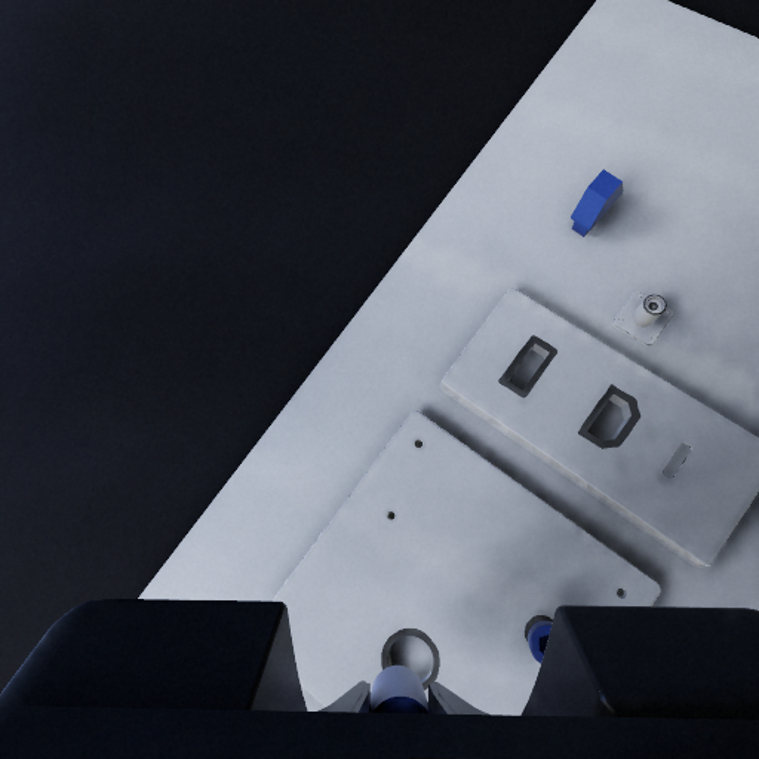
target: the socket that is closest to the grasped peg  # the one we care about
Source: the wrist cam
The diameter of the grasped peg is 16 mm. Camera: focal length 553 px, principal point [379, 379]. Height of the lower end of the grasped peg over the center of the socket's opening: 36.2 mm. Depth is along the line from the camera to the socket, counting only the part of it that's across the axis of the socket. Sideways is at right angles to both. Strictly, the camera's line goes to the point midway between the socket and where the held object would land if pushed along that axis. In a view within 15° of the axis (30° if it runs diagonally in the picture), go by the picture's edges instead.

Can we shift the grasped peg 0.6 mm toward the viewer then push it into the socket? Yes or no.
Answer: No. Swing the grasped peg's rear end 4.9° to the left and 9.5° away from the viewer, pivoting on its leading end. Then make that move, and guide it straight in.
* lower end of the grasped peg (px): [397, 694]
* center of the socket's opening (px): [410, 661]
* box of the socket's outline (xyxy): [387, 635, 433, 686]
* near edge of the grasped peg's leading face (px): [407, 667]
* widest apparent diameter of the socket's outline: 51 px
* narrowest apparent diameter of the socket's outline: 45 px
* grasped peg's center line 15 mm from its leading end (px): [398, 704]
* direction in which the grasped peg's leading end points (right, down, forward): [0.01, 0.34, 0.94]
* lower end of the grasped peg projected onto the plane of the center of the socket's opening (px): [410, 662]
